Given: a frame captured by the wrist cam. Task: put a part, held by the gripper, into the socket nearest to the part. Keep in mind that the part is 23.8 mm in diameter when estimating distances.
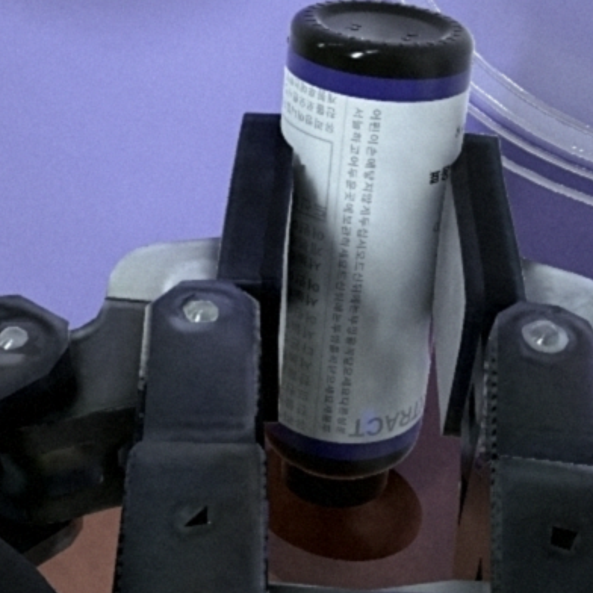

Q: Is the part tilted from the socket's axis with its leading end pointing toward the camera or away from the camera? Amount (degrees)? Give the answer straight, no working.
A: Away, 1°
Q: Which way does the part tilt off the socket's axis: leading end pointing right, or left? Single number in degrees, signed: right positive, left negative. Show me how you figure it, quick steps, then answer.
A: Leading end at (334, 474)
50 mm back along its center line: (368, 168)
If it were straight, that would be at (421, 177)
The difference has a component of 53.4 px left
At about 7.51 px/mm, that's 53.4 / 7.51 = 7.1 mm
Its back end leans asin(7.1 / 50) = 8° that way, so its leading end points right
=> 8
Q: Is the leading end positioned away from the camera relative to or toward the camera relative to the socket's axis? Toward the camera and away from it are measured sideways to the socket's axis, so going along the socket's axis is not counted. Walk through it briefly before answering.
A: Leading end at (334, 474), socket at (334, 497)
Gap along the axis ≈ 2.4 mm
Pushed straight in, it lands at (330, 486)
Its miss has a component of 9.5 px away from the camera
Scale that way ≈ 4.06 px/mm
Offset = 9.5 / 4.06 = 2.3 mm
=> Away
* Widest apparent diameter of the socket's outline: 182 px
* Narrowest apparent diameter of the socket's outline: 112 px
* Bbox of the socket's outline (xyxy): [244, 441, 422, 561]
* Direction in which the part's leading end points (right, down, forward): [-0.11, 0.89, 0.43]
